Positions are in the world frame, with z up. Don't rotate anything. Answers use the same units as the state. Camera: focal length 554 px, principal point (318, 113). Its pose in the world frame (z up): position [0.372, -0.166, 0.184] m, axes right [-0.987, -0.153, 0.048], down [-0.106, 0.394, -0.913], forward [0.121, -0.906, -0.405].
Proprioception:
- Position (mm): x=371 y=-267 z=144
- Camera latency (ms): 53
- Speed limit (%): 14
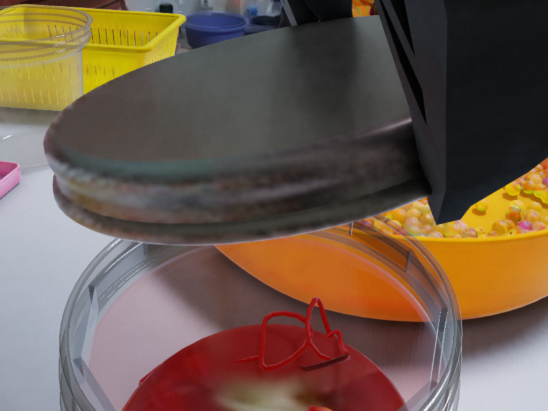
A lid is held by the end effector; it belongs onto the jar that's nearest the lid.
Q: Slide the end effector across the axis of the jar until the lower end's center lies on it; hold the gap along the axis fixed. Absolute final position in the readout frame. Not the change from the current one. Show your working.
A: Now at x=371 y=-267 z=144
Move by x=4 y=3 z=0
x: 371 + 4 = 375
y: -267 + 3 = -264
z: 144 + 0 = 144
=> x=375 y=-264 z=144
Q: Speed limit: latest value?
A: 14%
